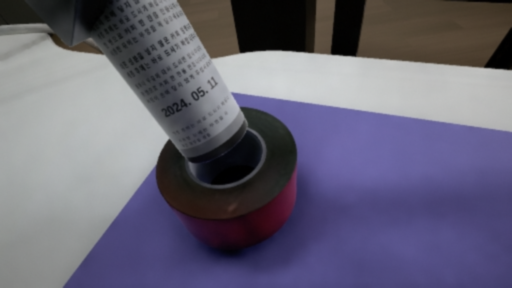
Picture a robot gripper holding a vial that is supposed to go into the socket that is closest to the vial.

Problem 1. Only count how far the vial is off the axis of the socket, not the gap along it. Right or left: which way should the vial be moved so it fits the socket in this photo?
right
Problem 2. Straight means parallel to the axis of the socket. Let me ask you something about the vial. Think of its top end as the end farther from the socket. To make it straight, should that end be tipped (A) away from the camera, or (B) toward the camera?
B
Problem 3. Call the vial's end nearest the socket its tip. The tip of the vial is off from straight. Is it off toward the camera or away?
toward
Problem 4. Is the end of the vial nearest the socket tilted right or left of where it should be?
right
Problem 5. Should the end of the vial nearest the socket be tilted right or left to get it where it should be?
left
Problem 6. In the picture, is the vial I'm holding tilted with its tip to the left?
No
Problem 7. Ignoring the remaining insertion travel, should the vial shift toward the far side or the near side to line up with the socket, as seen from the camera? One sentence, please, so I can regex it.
It should shift toward the far side.
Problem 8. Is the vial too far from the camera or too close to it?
Too close to the camera, by 1 mm.
